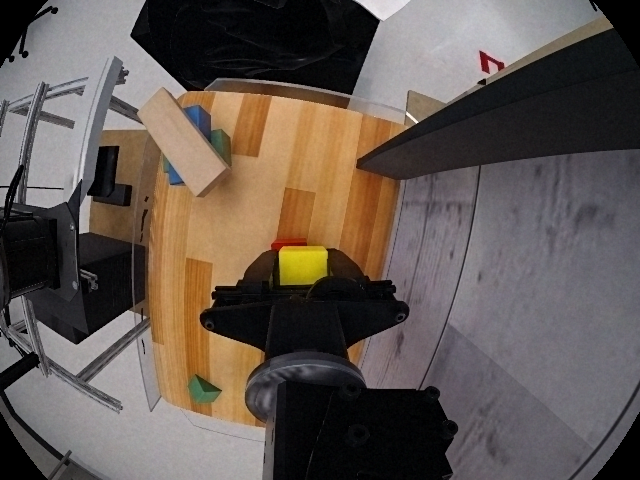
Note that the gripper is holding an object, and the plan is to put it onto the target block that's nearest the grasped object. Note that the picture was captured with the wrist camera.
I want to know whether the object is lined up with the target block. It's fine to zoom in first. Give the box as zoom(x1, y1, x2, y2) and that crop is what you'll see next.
zoom(240, 200, 350, 310)
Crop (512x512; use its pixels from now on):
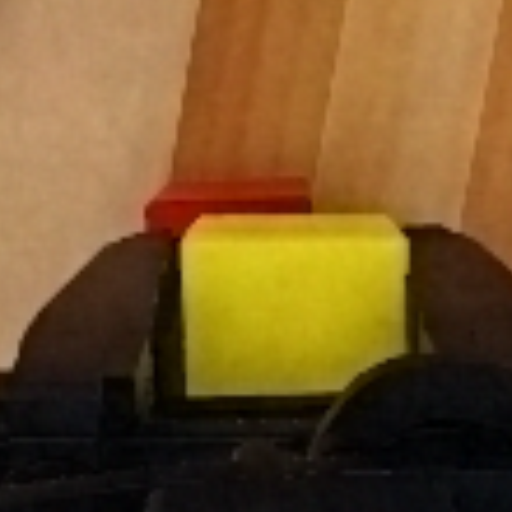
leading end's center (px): (293, 308)
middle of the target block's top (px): (231, 281)
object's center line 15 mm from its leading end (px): (294, 326)
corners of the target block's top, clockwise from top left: (143, 203), (311, 196), (317, 357), (154, 363)
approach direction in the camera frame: [-0.07, -0.13, 0.99]
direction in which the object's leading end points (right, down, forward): [-0.08, -0.07, 0.99]
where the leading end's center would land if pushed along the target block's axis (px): (292, 273)
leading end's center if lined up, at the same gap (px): (223, 317)
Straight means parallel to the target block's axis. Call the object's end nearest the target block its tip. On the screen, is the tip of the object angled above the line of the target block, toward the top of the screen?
No
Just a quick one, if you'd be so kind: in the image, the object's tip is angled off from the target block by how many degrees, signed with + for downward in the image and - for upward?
+3.9°
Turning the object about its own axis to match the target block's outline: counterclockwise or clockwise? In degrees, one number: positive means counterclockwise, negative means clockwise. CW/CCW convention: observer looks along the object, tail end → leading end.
2.2
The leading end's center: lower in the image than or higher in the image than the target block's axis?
higher
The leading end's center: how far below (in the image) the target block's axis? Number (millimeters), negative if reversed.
-1.3
